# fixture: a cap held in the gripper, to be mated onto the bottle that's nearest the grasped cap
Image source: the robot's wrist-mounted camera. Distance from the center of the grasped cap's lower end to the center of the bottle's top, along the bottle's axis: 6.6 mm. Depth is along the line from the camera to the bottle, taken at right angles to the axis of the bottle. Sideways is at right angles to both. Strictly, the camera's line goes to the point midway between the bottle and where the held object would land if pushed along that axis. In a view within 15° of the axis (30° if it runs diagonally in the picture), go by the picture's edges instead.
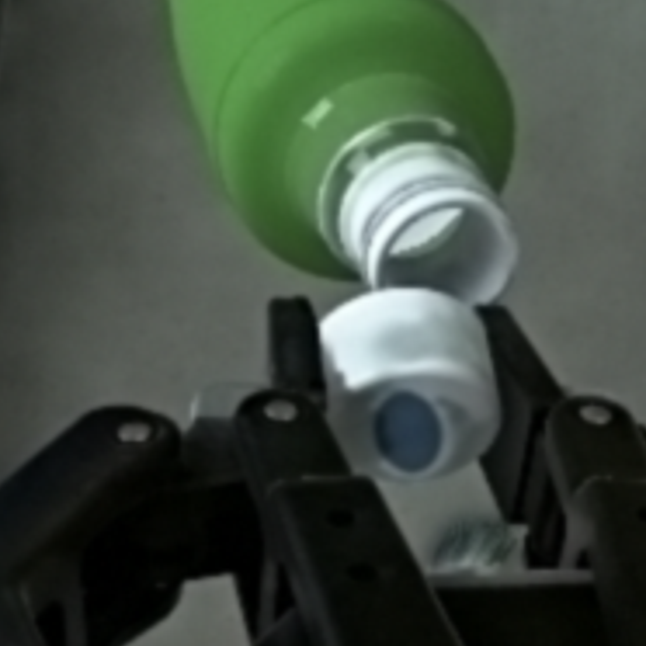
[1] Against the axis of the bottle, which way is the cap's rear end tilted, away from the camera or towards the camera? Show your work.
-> Leading end at (396, 353)
10 mm back along its center line: (403, 399)
If it were straight, that would be at (413, 389)
The difference has a component of 5.3 px away from the camera
At about 4.76 px/mm, that's 5.3 / 4.76 = 1.1 mm
Its rear end leans asin(1.1 / 10) = 6° that way, so its leading end points towards the camera
So: Away
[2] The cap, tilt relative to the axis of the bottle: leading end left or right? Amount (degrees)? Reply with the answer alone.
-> Right, 13°
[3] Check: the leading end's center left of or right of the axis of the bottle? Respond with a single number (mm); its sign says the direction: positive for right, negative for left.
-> -14.4
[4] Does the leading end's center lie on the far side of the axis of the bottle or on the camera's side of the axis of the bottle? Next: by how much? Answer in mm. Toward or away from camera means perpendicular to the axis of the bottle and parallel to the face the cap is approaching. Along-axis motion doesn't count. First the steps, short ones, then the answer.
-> Leading end at (396, 353), bottle at (448, 268)
Gap along the axis ≈ 6.6 mm
Pushed straight on, it lands at (386, 331)
Its miss has a component of 25.4 px away from the camera
Scale that way ≈ 4.76 px/mm
Offset = 25.4 / 4.76 = 5.3 mm
So: Far side, 5.3 mm
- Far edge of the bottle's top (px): (475, 321)
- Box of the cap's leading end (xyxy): [306, 287, 485, 411]
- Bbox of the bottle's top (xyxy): [373, 199, 519, 332]
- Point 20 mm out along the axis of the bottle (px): (490, 334)
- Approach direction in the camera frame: [-0.17, -0.52, 0.83]
